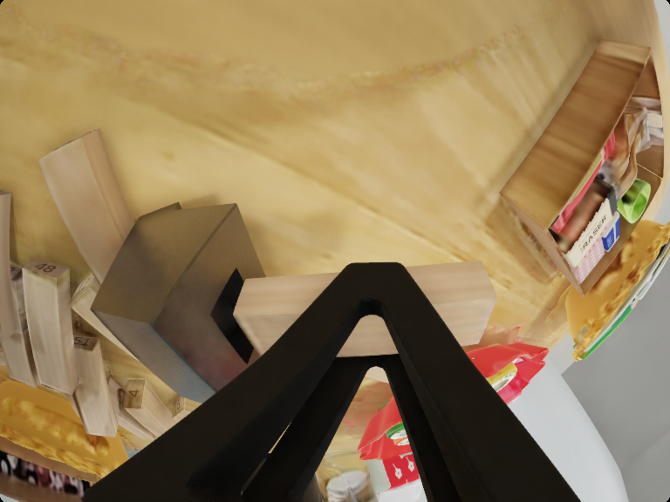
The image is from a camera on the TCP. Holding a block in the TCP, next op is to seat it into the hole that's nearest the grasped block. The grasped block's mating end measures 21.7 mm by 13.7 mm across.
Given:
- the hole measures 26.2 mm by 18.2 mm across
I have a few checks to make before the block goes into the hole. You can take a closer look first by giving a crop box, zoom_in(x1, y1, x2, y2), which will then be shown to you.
zoom_in(160, 100, 530, 470)
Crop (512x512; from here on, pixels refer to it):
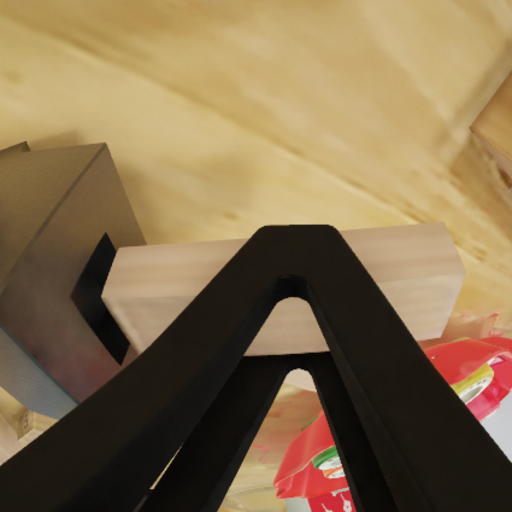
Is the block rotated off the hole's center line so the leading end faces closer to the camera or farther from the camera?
closer
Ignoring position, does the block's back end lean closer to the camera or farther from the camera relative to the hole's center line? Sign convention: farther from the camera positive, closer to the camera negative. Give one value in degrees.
+3.9
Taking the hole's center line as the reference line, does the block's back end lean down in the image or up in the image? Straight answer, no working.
up
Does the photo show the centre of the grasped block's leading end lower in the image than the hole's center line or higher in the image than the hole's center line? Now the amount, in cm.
0.00 cm
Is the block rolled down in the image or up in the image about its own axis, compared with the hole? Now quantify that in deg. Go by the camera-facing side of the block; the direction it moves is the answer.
down, 0.4 degrees
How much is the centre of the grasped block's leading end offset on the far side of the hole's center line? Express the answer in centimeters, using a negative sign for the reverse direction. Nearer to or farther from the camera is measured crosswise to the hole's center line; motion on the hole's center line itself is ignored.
+0.02
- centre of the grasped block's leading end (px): (127, 304)
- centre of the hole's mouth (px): (112, 302)
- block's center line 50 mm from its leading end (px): (368, 290)
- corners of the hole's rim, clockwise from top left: (105, 229), (144, 306), (120, 367), (68, 296)
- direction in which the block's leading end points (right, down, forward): [-0.99, 0.09, 0.13]
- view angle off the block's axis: 65.0 degrees
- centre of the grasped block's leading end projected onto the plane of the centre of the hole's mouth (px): (112, 302)
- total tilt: 6.5 degrees
